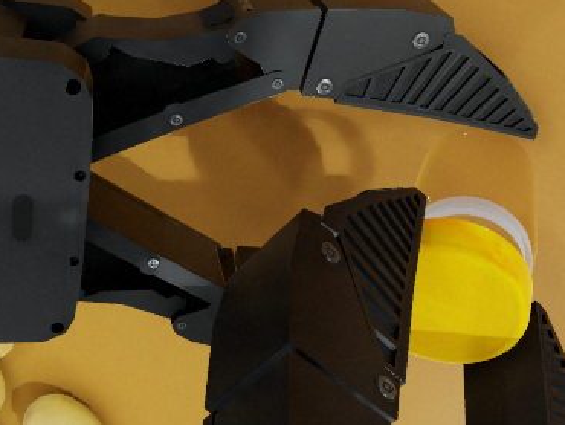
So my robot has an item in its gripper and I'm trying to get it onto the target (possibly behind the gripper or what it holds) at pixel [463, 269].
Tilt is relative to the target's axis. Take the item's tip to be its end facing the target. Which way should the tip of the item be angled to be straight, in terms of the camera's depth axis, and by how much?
Away from the camera, 14°
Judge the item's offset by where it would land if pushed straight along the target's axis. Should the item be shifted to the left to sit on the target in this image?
No
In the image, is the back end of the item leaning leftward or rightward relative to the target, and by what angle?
Leftward, 2°
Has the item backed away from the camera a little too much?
No
